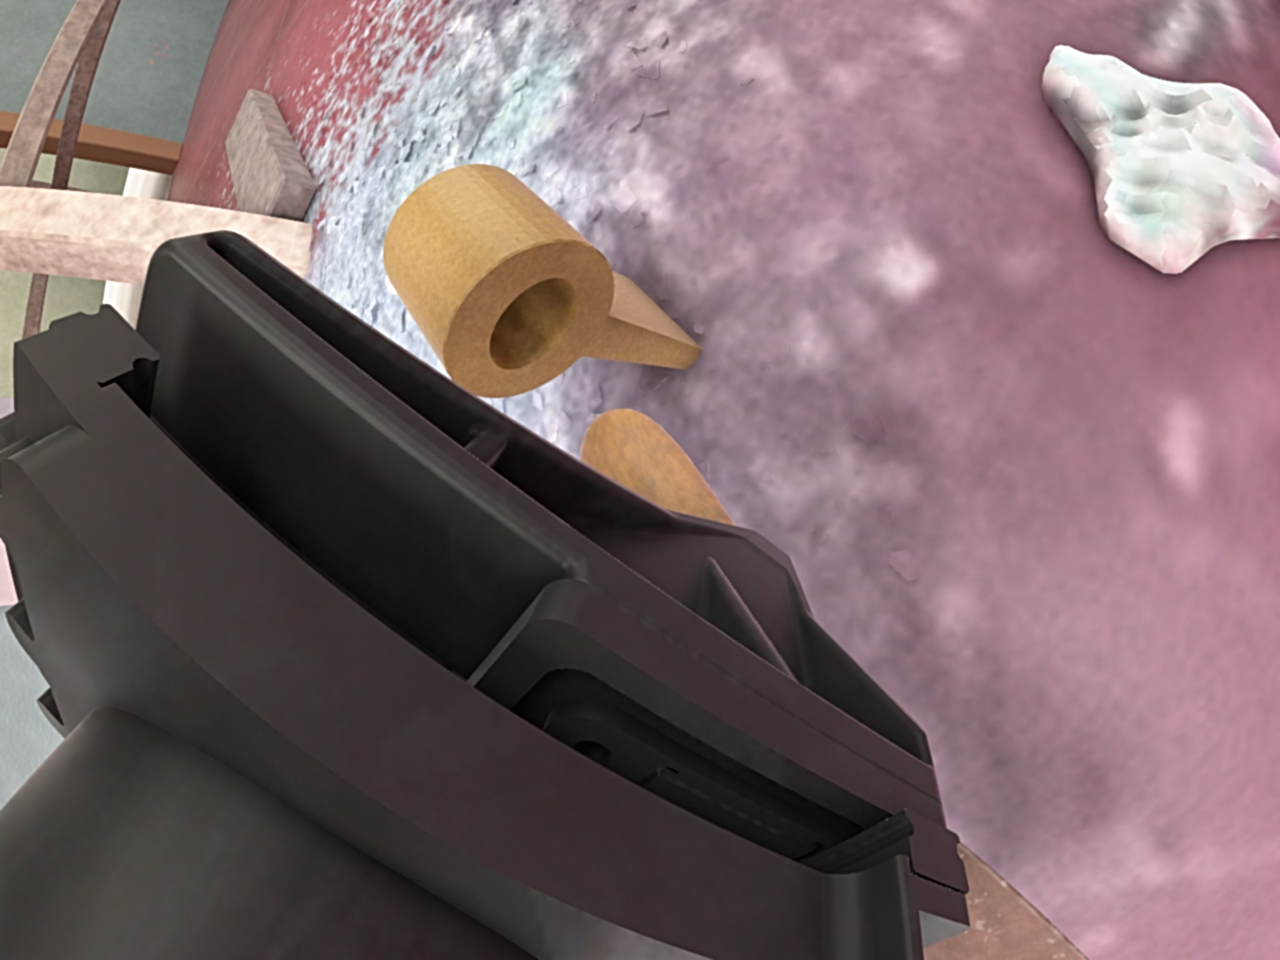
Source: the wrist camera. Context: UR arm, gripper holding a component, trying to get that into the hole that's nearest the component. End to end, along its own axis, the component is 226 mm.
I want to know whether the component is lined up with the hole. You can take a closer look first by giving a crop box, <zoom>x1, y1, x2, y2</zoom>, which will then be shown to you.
<zoom>380, 210, 740, 570</zoom>
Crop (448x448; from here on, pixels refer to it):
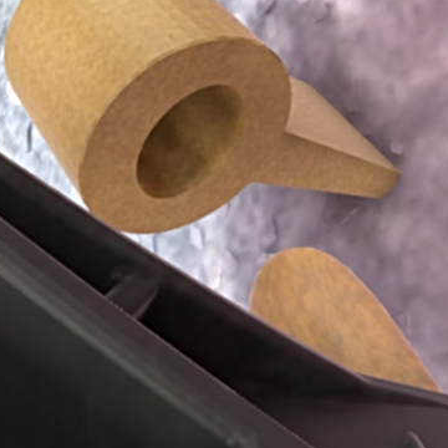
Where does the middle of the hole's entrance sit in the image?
(192, 143)
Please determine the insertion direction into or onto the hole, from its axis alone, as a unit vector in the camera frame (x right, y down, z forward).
[-0.58, -0.72, 0.38]
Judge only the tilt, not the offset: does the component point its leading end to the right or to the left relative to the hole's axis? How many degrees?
6° right
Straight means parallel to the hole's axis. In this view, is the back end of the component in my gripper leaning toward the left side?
Yes
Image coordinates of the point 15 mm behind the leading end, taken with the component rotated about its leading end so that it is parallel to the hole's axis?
(315, 311)
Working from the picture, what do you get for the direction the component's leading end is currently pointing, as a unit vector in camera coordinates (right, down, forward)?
[-0.44, -0.72, 0.54]
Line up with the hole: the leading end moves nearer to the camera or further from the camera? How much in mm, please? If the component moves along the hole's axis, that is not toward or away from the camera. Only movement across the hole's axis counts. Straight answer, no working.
16.2 mm nearer
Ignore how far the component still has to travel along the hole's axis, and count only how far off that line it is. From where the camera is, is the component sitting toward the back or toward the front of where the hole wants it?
back
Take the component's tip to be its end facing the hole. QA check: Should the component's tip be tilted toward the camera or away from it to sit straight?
The tip should be tilted 11° toward the camera.
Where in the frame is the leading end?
(275, 263)
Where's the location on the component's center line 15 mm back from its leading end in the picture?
(304, 311)
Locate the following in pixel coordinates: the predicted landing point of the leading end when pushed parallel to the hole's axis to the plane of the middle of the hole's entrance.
(210, 184)
